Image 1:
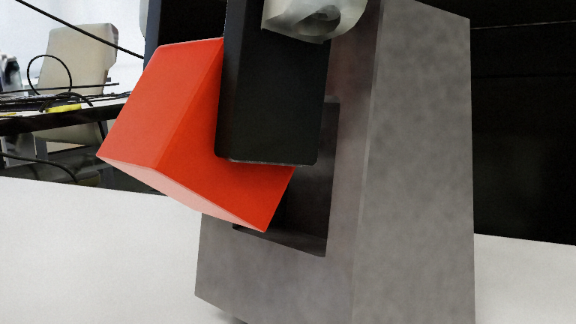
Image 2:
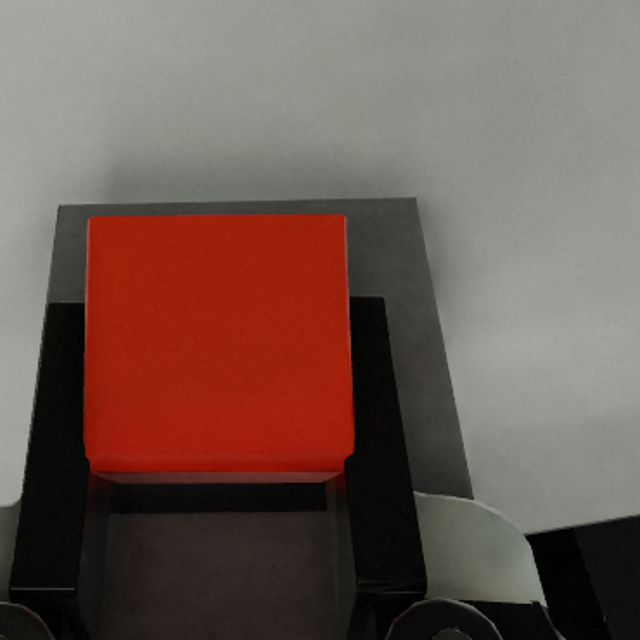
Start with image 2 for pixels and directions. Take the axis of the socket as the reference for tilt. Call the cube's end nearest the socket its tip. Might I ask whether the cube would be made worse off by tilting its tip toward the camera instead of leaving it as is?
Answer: No
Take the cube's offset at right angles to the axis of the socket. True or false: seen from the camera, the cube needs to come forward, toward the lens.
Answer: False
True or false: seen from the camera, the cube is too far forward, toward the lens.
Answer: True
